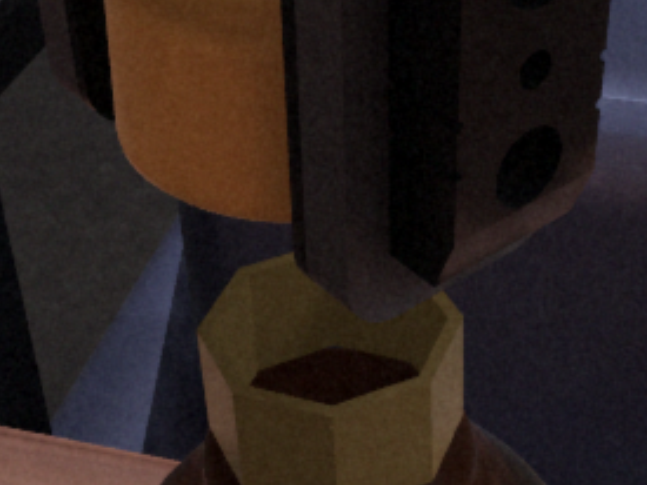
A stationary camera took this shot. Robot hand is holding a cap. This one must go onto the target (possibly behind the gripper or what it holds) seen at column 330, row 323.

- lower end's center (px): x=297, y=126
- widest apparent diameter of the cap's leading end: 359 px
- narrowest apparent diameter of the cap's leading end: 188 px
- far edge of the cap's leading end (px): x=292, y=40
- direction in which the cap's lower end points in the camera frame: [-0.01, 0.82, 0.57]
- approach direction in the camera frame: [0.03, 0.80, 0.60]
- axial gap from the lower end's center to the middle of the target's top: 0.0235 m
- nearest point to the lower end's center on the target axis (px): x=317, y=119
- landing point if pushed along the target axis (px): x=312, y=330
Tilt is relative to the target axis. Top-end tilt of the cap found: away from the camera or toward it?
The top end is tilted 2° away from the camera.
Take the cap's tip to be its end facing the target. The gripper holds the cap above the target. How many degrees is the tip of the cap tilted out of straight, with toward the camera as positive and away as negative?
+2°
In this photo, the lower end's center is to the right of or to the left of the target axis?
left
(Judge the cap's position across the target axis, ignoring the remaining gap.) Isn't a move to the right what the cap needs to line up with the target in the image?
Yes
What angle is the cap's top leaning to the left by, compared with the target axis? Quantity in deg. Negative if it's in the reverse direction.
-2
